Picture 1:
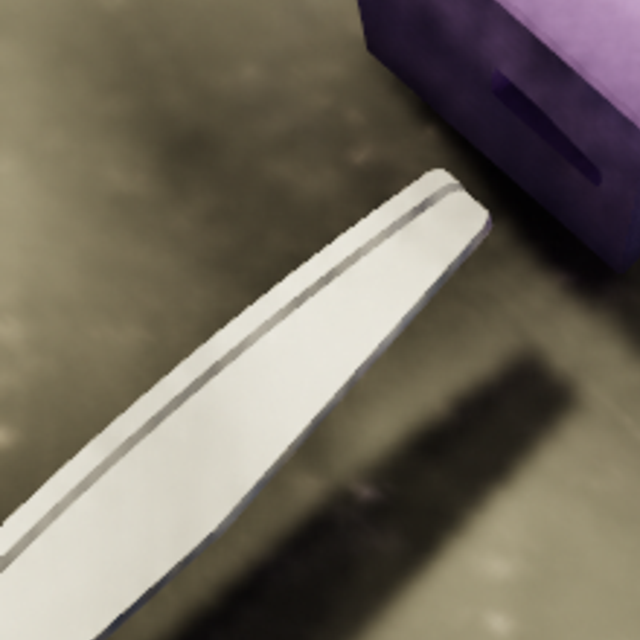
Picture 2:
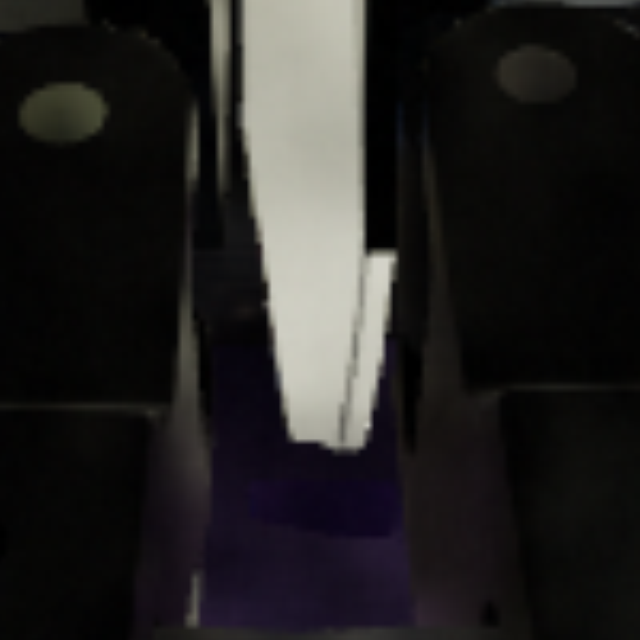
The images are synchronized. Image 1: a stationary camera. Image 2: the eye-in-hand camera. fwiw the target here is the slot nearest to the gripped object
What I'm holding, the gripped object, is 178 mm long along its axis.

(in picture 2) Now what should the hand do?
Tilt the gripped object's tail end 4° closer to the camera, pivoting on its leading end. Then push it straight in.
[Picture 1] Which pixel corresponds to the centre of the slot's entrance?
(546, 128)
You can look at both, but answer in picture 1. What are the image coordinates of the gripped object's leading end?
(466, 193)
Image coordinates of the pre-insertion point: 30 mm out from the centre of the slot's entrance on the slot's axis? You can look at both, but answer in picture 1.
(295, 358)
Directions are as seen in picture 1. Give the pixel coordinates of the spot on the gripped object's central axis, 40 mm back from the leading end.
(108, 526)
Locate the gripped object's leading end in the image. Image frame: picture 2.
(326, 437)
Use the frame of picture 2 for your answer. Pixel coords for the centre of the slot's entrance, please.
(321, 508)
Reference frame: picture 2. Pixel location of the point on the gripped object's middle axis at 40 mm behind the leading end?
(327, 65)
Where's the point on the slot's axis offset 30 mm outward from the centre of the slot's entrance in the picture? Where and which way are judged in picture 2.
(316, 274)
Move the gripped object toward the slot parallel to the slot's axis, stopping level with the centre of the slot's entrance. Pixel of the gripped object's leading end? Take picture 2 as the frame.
(327, 505)
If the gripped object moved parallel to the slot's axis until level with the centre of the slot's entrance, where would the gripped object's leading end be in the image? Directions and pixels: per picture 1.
(541, 125)
